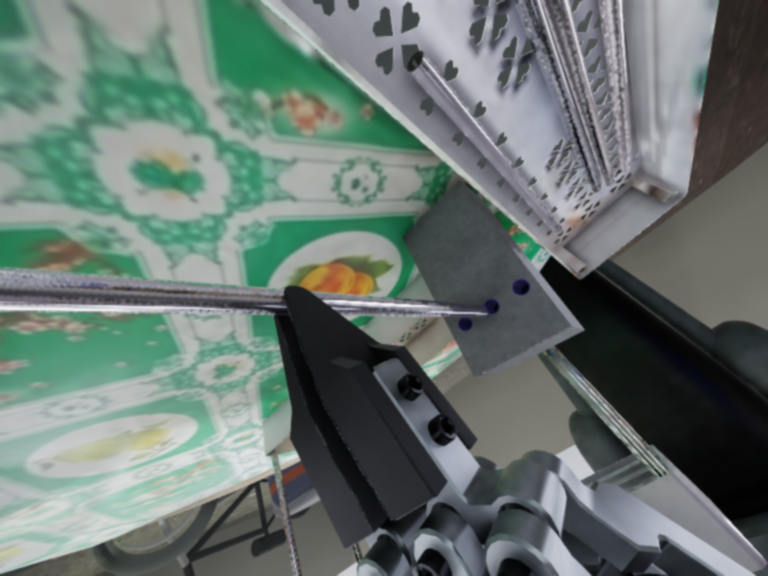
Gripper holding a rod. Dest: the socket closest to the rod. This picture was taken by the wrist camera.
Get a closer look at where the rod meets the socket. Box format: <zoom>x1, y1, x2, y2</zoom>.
<zoom>420, 260, 520, 360</zoom>
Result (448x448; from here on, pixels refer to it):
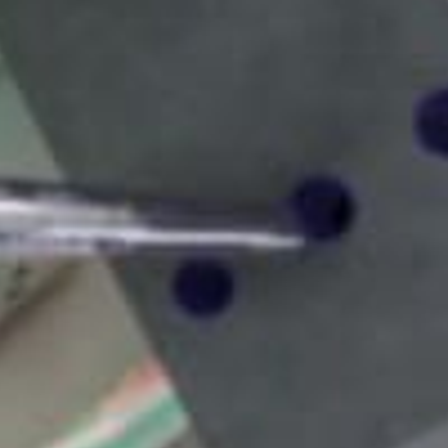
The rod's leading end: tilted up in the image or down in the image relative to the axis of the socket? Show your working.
Leading end at (277, 228)
50 mm back along its center line: (56, 218)
If it were straight, that would be at (65, 181)
The difference has a component of 38.3 px down in the image
At about 9.51 px/mm, that's 38.3 / 9.51 = 4.0 mm
Its tail end leans asin(4.0 / 50) = 5° that way, so its leading end points up in the image
Final answer: Up
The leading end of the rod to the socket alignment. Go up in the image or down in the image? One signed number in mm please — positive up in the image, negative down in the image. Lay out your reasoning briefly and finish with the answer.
Leading end at (277, 228), socket at (319, 208)
Gap along the axis ≈ 4.8 mm
Pushed straight in, it lands at (293, 232)
Its miss has a component of 29.0 px down in the image
Scale that way ≈ 7.42 px/mm
Offset = 29.0 / 7.42 = 3.9 mm
Final answer: 3.9
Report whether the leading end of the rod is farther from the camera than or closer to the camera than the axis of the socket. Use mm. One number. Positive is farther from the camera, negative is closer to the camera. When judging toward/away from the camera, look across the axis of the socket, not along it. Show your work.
Leading end at (277, 228), socket at (319, 208)
Gap along the axis ≈ 4.8 mm
Pushed straight in, it lands at (293, 232)
Its miss has a component of 20.0 px farther from the camera
Scale that way ≈ 7.22 px/mm
Offset = 20.0 / 7.22 = 2.8 mm
Final answer: 2.8
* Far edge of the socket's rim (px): (288, 201)
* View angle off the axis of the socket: 24°
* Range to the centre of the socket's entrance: 18.2 cm
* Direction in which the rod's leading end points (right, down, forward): [0.71, 0.08, 0.70]
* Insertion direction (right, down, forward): [0.69, 0.16, 0.71]
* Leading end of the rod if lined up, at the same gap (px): (304, 204)
